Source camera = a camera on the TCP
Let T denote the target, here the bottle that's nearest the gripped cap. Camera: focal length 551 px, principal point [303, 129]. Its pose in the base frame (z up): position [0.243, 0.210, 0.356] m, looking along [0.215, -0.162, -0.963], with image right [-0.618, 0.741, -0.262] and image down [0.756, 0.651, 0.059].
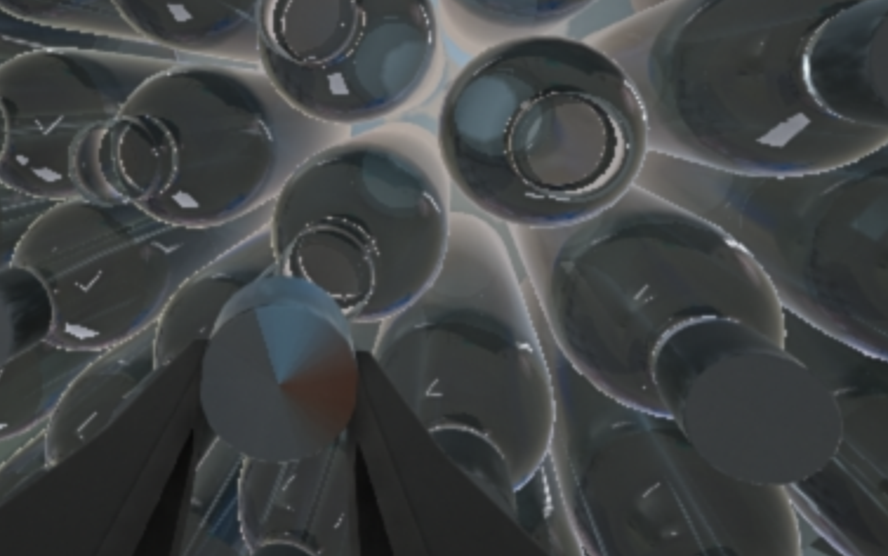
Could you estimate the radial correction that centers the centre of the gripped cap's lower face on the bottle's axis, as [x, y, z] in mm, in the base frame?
[-2.2, -1.1, 0.0]
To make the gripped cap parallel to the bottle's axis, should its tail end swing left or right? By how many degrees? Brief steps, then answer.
Leading end at [281, 344]
10 mm back along its center line: [279, 366]
If it were straight, that would be at [265, 367]
The difference has a component of 14.0 px right
At about 5.21 px/mm, that's 14.0 / 5.21 = 2.7 mm
Its tail end leans asin(2.7 / 10) = 16° that way, so its leading end points left
Answer: Left, 16 deg
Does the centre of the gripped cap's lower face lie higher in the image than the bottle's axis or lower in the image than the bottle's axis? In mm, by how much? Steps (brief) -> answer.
Leading end at [281, 344], bottle at [319, 284]
Gap along the axis ≈ 29.9 mm
Pushed straight on, it lands at [317, 293]
Its miss has a component of 9.2 px down in the image
Scale that way ≈ 3.86 px/mm
Offset = 9.2 / 3.86 = 2.4 mm
Answer: Lower, 2.4 mm
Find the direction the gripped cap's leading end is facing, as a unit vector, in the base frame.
[0.20, -0.18, -0.96]
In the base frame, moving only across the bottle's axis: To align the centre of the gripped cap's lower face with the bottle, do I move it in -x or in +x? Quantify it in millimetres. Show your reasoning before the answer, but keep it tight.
Move right ≈ 0.6 mm, along [-0.64, 0.77, 0.00]
Move down in the image ≈ -2.4 mm, along [0.77, 0.64, 0.00]
x: 0.6 × -0.64 + -2.4 × 0.77 = -2.2 mm
Answer: -x, 2.2 mm
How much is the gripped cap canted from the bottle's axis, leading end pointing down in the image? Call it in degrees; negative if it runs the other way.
2
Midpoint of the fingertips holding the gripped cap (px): [279, 371]
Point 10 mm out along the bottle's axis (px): [309, 298]
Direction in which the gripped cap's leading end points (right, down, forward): [-0.01, -0.02, 1.00]
